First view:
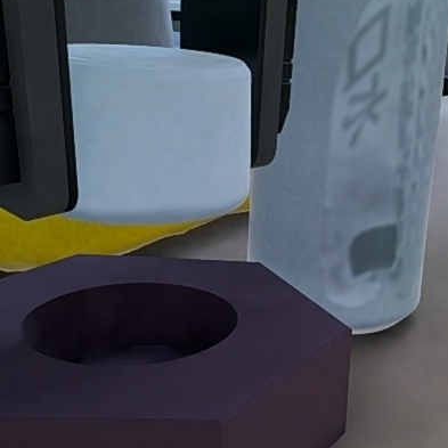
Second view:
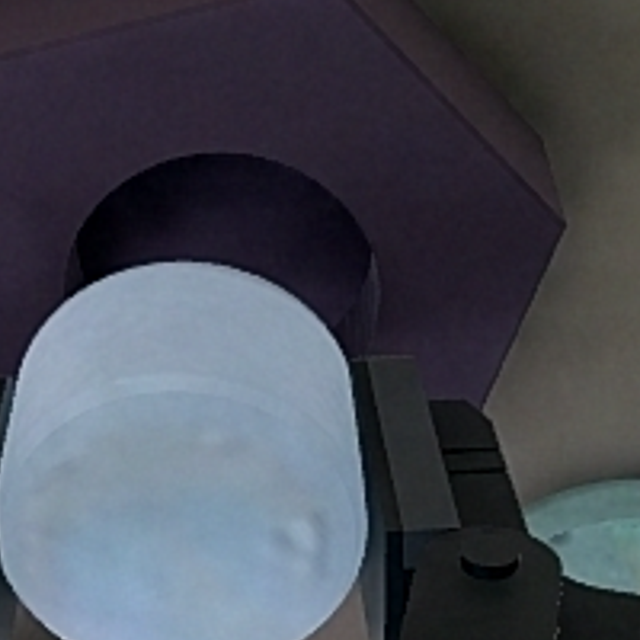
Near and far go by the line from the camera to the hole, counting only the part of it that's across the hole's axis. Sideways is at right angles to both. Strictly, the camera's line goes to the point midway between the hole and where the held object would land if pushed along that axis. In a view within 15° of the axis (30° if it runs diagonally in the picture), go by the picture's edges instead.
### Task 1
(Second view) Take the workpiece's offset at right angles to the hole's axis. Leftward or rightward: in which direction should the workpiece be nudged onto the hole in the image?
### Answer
Rightward
